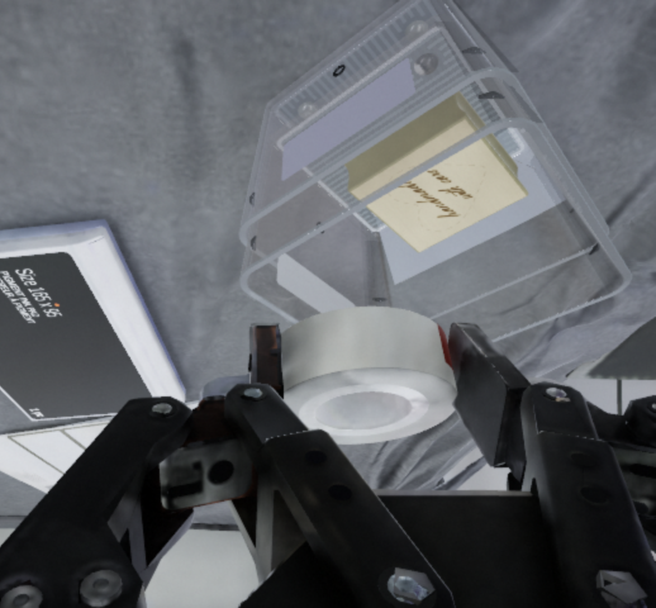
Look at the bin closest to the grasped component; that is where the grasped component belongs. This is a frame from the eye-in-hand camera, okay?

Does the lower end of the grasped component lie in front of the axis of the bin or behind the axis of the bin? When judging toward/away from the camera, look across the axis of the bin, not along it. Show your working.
Leading end at [355, 353], bin at [436, 283]
Gap along the axis ≈ 27.8 mm
Pushed straight in, it lands at [345, 281]
Its miss has a component of 20.5 px toward the viewer
Scale that way ≈ 1.77 px/mm
Offset = 20.5 / 1.77 = 11.6 mm
=> In front
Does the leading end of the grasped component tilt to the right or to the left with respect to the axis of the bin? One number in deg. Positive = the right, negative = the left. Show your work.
Leading end at [355, 353]
10 mm back along its center line: [359, 383]
If it were straight, that would be at [359, 382]
The difference has a component of 0.6 px to the left
At about 3.42 px/mm, that's 0.6 / 3.42 = 0.2 mm
Its tail end leans asin(0.2 / 10) = 1° that way, so its leading end points to the right
=> 1
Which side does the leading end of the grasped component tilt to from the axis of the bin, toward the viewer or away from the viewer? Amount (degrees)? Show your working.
Leading end at [355, 353]
10 mm back along its center line: [359, 383]
If it were straight, that would be at [359, 382]
The difference has a component of 0.5 px away from the viewer
At about 1.61 px/mm, that's 0.5 / 1.61 = 0.3 mm
Its tail end leans asin(0.3 / 10) = 2° that way, so its leading end points toward the viewer
=> Toward, 2 deg
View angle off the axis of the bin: 55 deg
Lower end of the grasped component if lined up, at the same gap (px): [455, 355]
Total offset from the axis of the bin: 31.1 mm
